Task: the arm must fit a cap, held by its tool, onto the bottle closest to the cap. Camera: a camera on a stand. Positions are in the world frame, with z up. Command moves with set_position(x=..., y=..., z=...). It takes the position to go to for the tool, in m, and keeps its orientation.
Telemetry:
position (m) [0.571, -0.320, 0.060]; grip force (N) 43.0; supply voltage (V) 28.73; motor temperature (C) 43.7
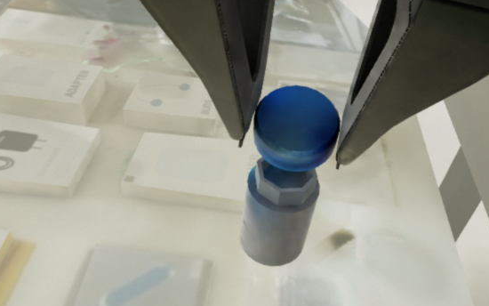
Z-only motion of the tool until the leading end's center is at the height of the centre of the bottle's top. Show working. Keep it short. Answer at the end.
Now at [0.571, -0.320, 0.060]
Move by [0.000, 0.000, -0.015]
x: 0.571 + 0.000 = 0.571
y: -0.320 + 0.000 = -0.320
z: 0.060 - 0.015 = 0.045
Final answer: set_position(x=0.571, y=-0.320, z=0.045)
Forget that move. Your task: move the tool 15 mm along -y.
set_position(x=0.571, y=-0.335, z=0.060)
